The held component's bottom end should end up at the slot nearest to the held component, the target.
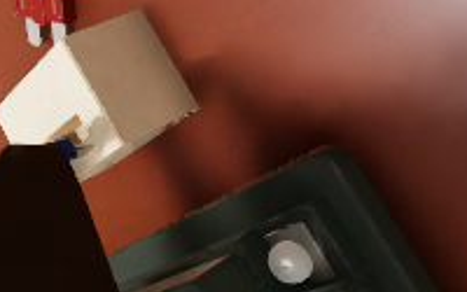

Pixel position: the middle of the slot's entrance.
[60, 142]

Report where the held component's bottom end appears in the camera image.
[77, 160]

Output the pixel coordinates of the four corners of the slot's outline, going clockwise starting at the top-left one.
[34, 148], [76, 112], [89, 135], [46, 169]

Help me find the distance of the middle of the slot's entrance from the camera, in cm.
15.2 cm

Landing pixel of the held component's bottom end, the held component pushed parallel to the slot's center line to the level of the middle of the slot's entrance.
[85, 156]

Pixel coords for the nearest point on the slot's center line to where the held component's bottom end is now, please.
[52, 146]

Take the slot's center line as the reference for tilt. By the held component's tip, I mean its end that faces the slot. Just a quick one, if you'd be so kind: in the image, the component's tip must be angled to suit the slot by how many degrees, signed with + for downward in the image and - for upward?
-8°

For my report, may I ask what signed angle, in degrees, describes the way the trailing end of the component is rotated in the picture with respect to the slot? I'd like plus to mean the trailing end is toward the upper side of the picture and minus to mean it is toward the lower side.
+8°

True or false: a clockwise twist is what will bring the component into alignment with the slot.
True

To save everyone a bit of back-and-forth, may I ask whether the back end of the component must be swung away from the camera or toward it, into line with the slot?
Away

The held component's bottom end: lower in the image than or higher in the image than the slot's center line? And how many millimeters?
lower, 4.7 mm

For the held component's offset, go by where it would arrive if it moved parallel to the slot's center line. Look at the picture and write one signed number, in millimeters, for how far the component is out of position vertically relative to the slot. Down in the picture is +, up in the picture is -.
+4.7 mm

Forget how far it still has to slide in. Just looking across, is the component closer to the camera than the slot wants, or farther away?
closer

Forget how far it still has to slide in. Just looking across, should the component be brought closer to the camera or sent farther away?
farther away
